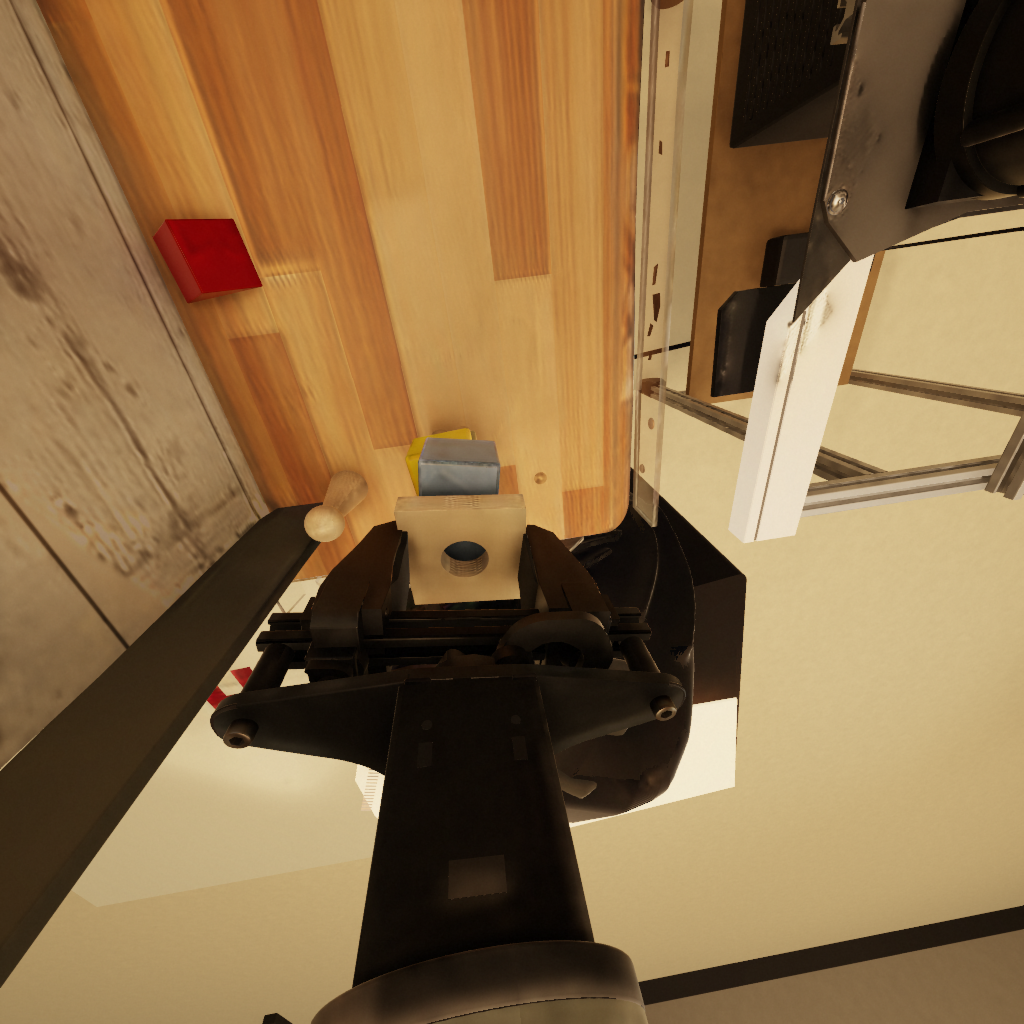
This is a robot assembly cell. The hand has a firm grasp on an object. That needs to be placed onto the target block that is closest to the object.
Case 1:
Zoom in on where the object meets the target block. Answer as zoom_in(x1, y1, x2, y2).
zoom_in(360, 410, 600, 650)
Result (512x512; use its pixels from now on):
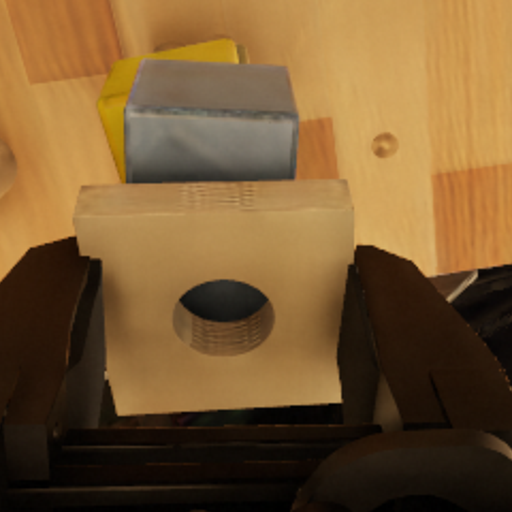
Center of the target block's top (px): x=209, y=268
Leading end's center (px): x=226, y=284
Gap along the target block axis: 5.4 mm
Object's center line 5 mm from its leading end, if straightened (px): x=226, y=299
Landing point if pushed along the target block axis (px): x=226, y=268
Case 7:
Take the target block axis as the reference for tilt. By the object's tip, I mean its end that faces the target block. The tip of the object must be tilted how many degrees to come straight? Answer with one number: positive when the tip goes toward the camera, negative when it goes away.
-7°
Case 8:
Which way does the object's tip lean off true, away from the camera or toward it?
Toward
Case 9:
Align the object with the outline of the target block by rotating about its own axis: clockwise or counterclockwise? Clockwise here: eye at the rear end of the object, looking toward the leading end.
Clockwise
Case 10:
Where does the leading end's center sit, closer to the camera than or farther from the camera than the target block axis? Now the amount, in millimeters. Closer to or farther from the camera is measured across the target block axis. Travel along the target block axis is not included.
0.0 mm
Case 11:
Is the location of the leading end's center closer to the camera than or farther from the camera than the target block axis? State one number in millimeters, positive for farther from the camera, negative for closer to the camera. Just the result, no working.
0.0
